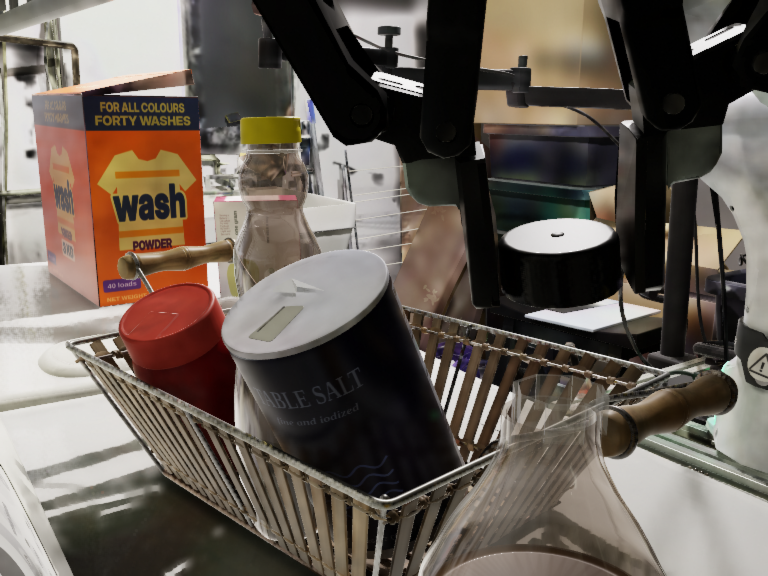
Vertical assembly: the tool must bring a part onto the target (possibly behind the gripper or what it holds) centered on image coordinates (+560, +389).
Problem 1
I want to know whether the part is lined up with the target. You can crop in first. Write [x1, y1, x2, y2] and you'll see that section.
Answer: [380, 210, 650, 480]
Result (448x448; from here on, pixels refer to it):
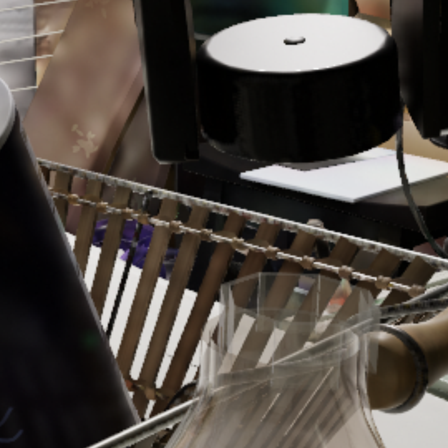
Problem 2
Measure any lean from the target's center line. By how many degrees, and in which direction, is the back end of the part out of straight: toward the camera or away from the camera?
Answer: 10.3°, toward the camera
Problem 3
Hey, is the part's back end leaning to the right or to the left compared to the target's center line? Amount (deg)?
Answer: left, 4.9°
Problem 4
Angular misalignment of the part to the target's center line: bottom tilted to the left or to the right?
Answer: right
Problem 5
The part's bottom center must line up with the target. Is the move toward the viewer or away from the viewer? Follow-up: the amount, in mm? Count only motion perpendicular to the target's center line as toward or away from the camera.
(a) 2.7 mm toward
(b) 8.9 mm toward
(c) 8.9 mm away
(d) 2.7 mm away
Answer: a
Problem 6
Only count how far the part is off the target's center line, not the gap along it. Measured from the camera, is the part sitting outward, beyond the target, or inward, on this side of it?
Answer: Outward
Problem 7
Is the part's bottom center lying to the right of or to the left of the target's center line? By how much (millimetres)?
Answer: left, 1.3 mm
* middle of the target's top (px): (298, 297)
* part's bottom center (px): (299, 124)
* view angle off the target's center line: 70.5°
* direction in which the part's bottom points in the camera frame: [0.12, 0.92, 0.36]
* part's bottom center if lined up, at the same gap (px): (308, 128)
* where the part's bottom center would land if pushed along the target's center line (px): (290, 291)
